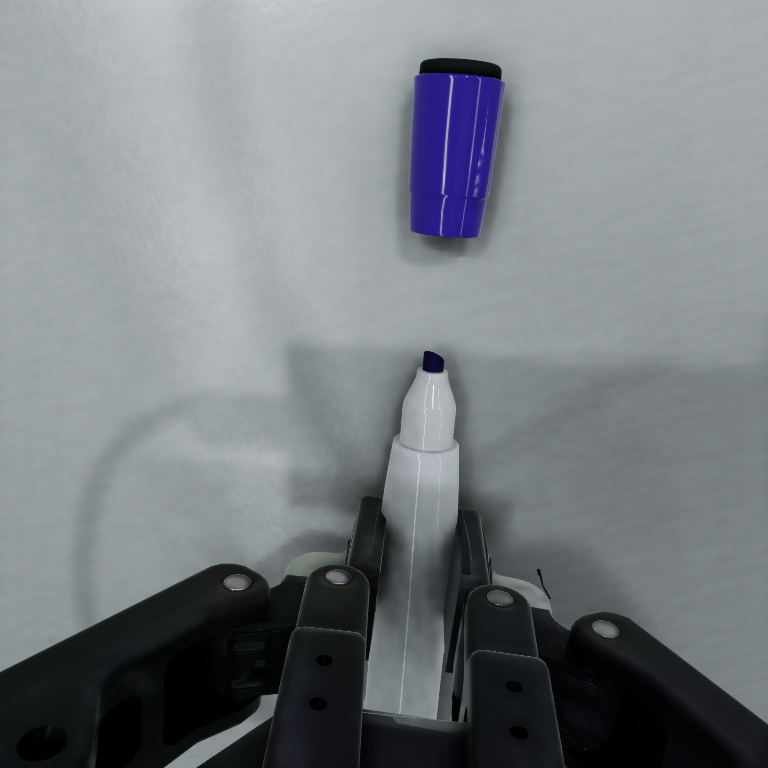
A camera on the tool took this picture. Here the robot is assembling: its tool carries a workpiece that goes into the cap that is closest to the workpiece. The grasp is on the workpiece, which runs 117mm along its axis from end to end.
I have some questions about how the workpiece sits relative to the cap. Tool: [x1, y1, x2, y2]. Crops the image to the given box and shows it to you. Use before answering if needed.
[280, 170, 580, 470]
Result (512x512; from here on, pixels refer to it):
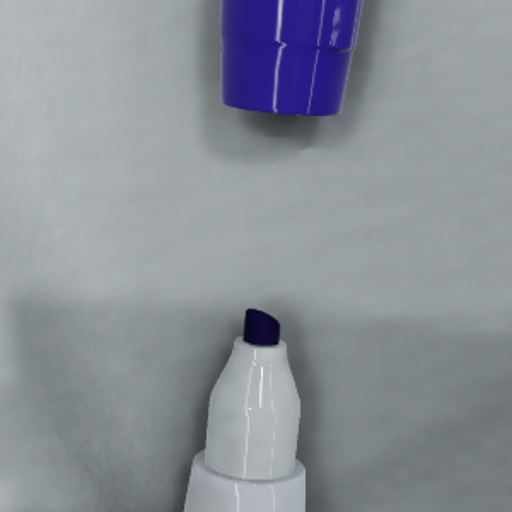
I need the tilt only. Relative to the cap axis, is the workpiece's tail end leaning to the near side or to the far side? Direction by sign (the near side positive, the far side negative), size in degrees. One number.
+1
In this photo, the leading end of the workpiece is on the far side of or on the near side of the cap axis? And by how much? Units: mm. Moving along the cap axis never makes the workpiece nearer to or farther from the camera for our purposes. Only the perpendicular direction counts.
Unclear from this view: probably between 5 mm to the near side and 5 mm to the far side. I'd look again from closer, or from another side.
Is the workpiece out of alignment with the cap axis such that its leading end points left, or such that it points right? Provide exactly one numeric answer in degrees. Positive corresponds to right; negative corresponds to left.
0
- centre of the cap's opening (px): (280, 108)
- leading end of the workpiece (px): (259, 307)
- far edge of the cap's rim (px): (280, 104)
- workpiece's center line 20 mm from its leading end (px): (246, 453)
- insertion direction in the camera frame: [0.08, -0.95, -0.29]
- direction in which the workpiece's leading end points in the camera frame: [0.07, -0.96, -0.27]
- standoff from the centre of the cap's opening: 26 mm
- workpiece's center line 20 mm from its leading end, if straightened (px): (245, 452)
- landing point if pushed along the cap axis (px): (279, 107)
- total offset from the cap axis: 2 mm
